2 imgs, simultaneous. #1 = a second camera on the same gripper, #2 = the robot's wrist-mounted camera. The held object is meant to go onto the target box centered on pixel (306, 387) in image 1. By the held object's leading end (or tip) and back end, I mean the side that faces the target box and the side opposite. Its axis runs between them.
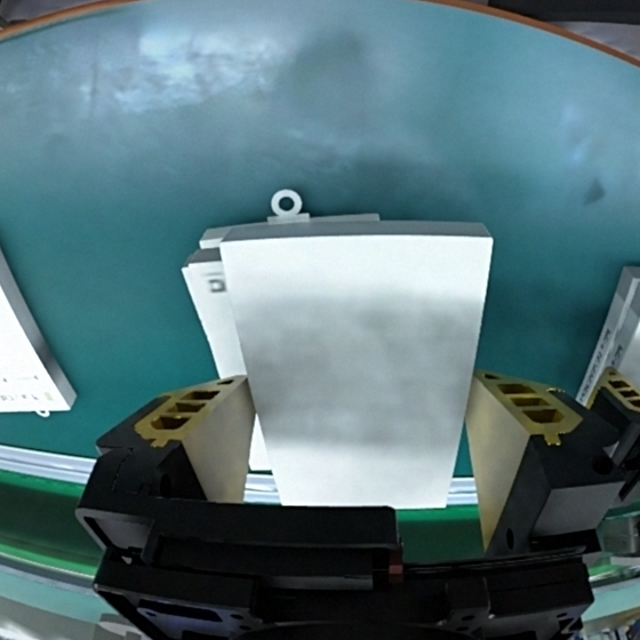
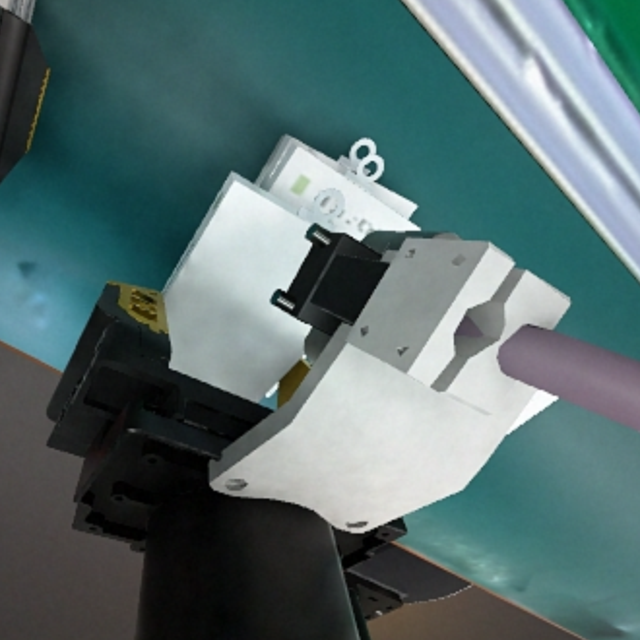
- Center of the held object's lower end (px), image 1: [360, 386]
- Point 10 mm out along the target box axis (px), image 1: [305, 403]
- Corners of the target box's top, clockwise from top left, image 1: [186, 263], [399, 251], [387, 466], [250, 470]
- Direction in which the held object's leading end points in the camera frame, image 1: [0.00, -0.62, 0.78]
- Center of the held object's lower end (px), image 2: [227, 324]
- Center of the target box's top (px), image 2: [280, 296]
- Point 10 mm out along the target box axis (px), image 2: [284, 304]
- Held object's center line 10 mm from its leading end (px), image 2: [229, 336]
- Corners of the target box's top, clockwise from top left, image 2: [298, 144], [423, 229], [269, 398], [164, 350]
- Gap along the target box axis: 21 mm
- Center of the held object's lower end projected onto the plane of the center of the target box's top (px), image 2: [225, 304]
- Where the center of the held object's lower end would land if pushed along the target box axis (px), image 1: [358, 351]
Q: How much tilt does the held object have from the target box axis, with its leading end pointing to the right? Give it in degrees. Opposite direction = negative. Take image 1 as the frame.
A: 4
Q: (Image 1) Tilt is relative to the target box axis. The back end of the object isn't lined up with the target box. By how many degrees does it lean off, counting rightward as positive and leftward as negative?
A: -4°
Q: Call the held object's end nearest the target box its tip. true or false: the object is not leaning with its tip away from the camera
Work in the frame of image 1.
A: false
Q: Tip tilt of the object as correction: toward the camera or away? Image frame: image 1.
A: As correction, the tip should be tilted 4° toward the camera.
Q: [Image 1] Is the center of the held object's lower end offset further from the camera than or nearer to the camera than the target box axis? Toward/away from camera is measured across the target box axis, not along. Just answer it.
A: Nearer
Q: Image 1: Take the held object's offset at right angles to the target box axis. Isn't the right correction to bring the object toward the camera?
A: No
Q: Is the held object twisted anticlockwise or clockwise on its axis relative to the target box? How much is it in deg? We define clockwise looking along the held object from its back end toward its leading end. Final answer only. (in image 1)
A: 1 degree anticlockwise
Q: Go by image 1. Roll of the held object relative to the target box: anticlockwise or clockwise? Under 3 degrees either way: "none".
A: none
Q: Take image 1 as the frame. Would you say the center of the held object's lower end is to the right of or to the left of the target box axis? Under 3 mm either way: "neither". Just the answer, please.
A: Right
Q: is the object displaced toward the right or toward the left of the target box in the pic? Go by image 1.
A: toward the right
